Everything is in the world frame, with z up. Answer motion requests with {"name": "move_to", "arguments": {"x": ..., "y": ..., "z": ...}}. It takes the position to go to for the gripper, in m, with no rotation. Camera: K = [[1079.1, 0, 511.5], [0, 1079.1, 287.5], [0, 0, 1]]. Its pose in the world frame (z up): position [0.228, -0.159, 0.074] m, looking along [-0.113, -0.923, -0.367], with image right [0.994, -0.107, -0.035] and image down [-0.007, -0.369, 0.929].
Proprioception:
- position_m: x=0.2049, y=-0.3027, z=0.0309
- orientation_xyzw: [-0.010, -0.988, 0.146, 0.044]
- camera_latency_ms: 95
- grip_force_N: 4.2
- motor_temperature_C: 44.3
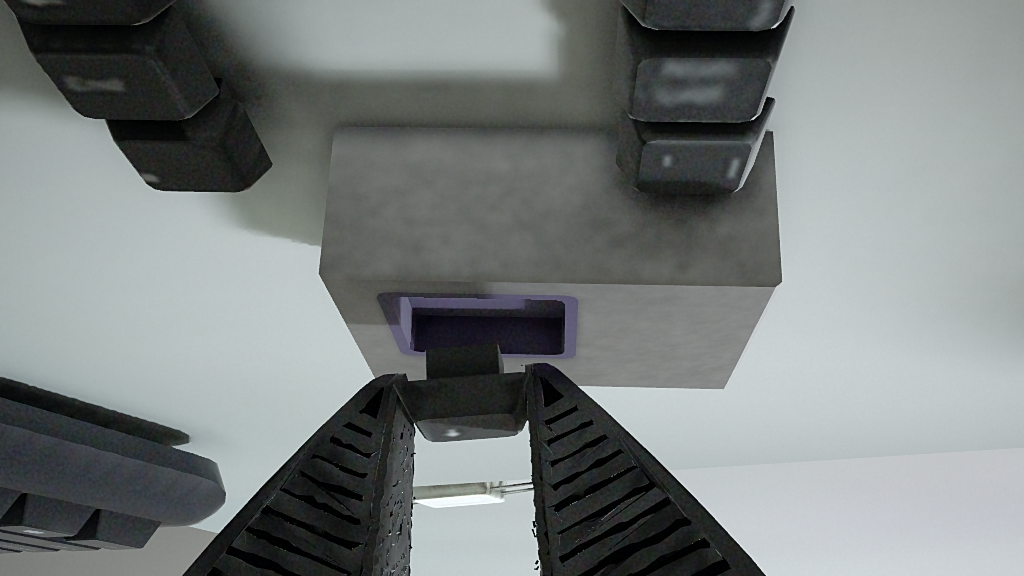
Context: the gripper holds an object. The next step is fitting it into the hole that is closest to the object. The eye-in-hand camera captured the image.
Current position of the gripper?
x=0.2049, y=-0.3027, z=0.0309
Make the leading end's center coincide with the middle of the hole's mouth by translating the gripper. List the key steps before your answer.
Now at x=0.2049, y=-0.3027, z=0.0309
Move by x=0.0017, y=-0.0032, z=-0.0055
x: 0.2049 + 0.0017 = 0.2066
y: -0.3027 - 0.0032 = -0.3059
z: 0.0309 - 0.0055 = 0.0254
Answer: {"name": "move_to", "arguments": {"x": 0.2066, "y": -0.3059, "z": 0.0254}}
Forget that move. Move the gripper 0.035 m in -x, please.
{"name": "move_to", "arguments": {"x": 0.1699, "y": -0.3027, "z": 0.0309}}
